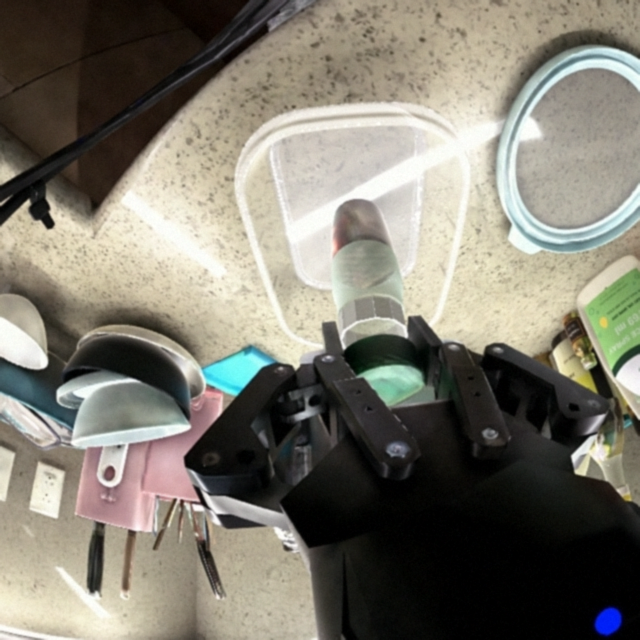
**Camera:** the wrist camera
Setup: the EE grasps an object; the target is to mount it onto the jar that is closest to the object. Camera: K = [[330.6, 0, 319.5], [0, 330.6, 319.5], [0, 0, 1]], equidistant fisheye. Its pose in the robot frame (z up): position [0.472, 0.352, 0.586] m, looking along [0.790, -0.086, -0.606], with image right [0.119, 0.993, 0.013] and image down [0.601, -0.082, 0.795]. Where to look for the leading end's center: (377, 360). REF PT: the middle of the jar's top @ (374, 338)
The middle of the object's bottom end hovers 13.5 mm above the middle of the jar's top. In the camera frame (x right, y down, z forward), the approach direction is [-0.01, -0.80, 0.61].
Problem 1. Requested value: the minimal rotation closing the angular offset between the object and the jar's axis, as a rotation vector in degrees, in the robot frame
[4, 6, 0]

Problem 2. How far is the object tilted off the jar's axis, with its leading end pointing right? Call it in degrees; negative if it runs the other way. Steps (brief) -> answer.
Leading end at (377, 360)
10 mm back along its center line: (380, 377)
If it were straight, that would be at (379, 378)
The difference has a component of 1.6 px right
At about 2.06 px/mm, that's 1.6 / 2.06 = 0.8 mm
Its rear end leans asin(0.8 / 10) = 5° that way, so its leading end points left
Final answer: -5

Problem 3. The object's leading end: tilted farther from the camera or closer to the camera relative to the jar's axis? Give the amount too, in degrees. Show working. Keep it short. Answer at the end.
Leading end at (377, 360)
10 mm back along its center line: (380, 377)
If it were straight, that would be at (379, 378)
The difference has a component of 1.0 px closer to the camera
At about 0.92 px/mm, that's 1.0 / 0.92 = 1.1 mm
Its rear end leans asin(1.1 / 10) = 6° that way, so its leading end points farther from the camera
Final answer: 6° farther

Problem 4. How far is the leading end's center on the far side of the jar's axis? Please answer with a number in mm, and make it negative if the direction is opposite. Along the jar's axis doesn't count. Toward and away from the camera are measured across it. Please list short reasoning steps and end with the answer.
Leading end at (377, 360), jar at (374, 338)
Gap along the axis ≈ 13.5 mm
Pushed straight on, it lands at (374, 338)
Its miss has a component of 0.4 px farther from the camera
Scale that way ≈ 1.05 px/mm
Offset = 0.4 / 1.05 = 0.4 mm
Final answer: 0.4

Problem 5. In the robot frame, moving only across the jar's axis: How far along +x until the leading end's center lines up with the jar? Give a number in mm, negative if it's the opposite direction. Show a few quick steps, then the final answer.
Move right ≈ -0.2 mm, along [-0.09, 1.00, 0.00]
Move farther from the camera ≈ -0.3 mm, along [1.00, 0.09, 0.00]
x: -0.2 × -0.09 + -0.3 × 1.0 = -0.3 mm
Final answer: -0.3

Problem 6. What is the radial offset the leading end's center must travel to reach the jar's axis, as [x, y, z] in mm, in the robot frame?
[-0.3, -0.3, 0.0]
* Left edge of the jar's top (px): (340, 342)
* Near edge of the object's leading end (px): (373, 334)
